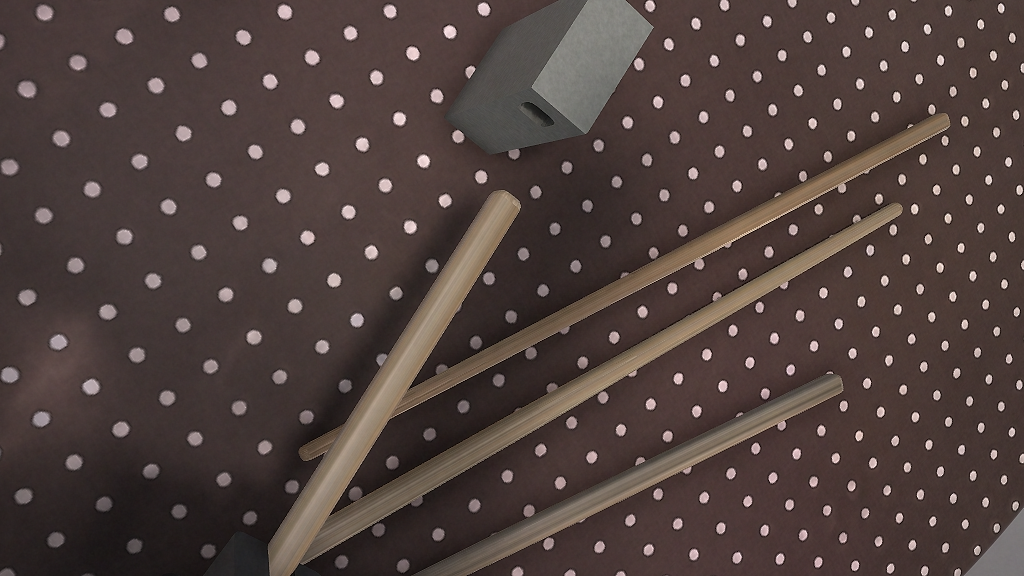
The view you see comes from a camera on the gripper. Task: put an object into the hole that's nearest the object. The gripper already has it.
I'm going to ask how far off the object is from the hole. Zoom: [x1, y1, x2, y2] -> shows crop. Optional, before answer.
[390, 30, 660, 300]
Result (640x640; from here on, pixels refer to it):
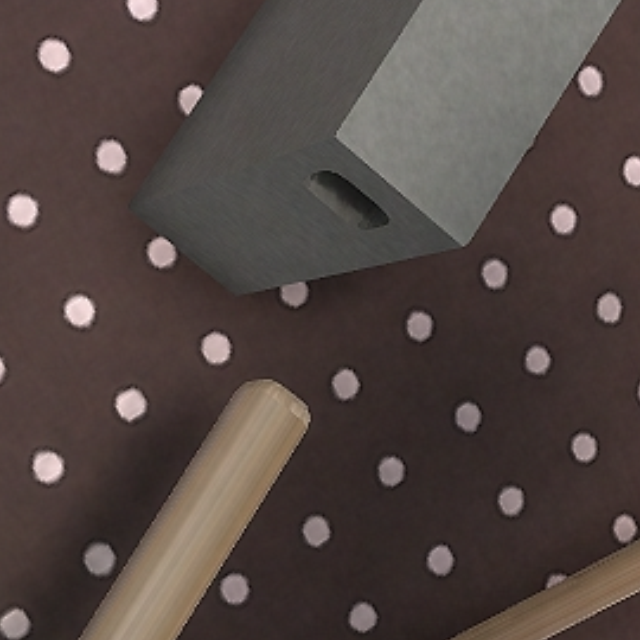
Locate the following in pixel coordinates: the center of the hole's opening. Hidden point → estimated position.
x=346, y=200
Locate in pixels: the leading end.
x=282, y=392
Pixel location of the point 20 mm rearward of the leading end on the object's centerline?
x=166, y=576
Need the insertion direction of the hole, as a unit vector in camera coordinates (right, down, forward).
[0.52, -0.83, 0.20]
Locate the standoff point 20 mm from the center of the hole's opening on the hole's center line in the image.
x=237, y=369
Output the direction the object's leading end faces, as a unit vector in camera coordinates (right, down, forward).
[0.51, -0.84, 0.20]
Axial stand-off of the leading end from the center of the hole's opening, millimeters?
21.8 mm
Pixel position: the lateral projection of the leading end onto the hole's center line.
x=227, y=385
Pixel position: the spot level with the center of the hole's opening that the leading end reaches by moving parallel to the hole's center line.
x=404, y=200
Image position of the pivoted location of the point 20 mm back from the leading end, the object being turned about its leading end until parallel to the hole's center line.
x=165, y=576
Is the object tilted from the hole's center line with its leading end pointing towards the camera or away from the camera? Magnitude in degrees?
0 degrees
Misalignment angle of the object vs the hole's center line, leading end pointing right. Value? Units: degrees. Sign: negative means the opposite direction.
0
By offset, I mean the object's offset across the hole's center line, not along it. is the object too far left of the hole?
no
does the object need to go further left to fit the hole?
yes
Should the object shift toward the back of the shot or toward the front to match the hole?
Toward the back
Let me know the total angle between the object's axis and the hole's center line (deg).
0 degrees
